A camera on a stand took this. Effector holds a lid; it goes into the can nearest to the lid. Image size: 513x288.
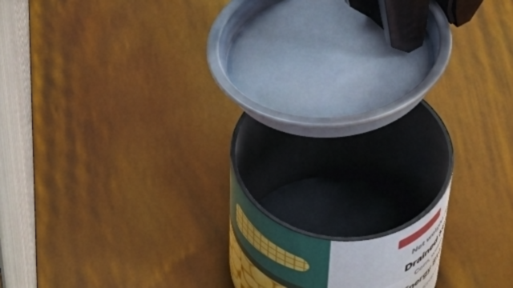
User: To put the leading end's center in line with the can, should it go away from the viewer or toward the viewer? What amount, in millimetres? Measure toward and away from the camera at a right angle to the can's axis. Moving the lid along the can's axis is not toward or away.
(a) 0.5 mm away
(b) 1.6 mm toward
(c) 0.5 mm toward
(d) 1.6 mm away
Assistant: b
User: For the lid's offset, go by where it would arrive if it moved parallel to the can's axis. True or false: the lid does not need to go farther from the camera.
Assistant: True
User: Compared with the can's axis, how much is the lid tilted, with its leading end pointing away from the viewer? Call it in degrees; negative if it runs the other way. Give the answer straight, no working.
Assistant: -5
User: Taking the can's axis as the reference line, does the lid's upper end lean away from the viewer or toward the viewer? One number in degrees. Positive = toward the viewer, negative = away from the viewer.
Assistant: -5
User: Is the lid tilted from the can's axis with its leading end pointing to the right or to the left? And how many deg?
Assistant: Right, 5°
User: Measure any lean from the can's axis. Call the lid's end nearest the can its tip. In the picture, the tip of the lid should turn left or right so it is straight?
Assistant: left
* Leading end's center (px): (330, 63)
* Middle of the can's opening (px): (342, 152)
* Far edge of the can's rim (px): (347, 72)
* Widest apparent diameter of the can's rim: 212 px
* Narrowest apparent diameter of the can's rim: 161 px
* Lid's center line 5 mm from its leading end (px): (329, 50)
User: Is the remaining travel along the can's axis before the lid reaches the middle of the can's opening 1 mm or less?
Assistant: No
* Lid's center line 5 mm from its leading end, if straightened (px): (330, 51)
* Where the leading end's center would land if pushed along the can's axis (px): (324, 146)
